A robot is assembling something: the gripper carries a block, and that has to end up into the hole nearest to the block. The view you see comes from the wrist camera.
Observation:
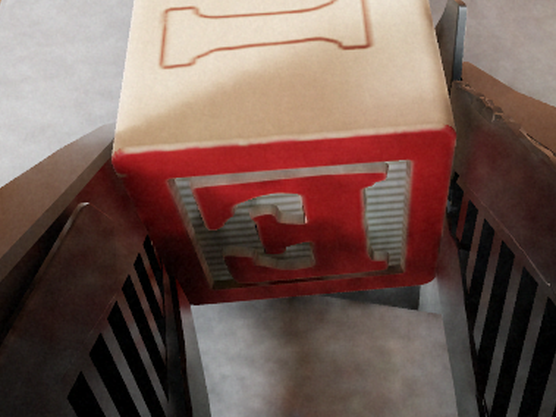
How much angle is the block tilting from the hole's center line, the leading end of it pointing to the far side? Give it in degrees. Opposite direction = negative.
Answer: -10
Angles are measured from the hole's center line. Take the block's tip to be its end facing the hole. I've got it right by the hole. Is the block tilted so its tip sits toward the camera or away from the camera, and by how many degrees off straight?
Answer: Tip toward the camera, 10°
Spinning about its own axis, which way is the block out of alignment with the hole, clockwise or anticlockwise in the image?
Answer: It's out anticlockwise.
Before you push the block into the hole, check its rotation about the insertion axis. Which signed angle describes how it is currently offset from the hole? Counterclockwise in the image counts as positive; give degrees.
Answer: +11°
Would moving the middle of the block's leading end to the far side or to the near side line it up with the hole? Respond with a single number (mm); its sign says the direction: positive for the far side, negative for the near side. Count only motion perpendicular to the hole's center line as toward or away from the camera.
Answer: 5
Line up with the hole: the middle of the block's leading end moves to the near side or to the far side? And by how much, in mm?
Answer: far side, 5 mm
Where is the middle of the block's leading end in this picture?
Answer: (305, 192)
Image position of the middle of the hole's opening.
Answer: (341, 186)
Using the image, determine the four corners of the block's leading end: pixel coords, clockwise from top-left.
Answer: (194, 113), (404, 97), (435, 285), (182, 308)
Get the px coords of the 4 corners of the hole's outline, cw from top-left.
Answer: (248, 69), (458, 108), (443, 314), (203, 278)
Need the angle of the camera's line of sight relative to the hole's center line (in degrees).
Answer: 23°
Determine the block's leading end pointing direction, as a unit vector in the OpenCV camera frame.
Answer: [-0.01, 0.59, 0.81]
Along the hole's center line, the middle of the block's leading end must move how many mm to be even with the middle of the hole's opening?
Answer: 6 mm
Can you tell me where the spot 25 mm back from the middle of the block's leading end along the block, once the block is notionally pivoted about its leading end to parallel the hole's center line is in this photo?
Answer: (325, 98)
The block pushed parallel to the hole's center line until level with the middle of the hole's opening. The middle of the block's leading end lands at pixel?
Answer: (301, 209)
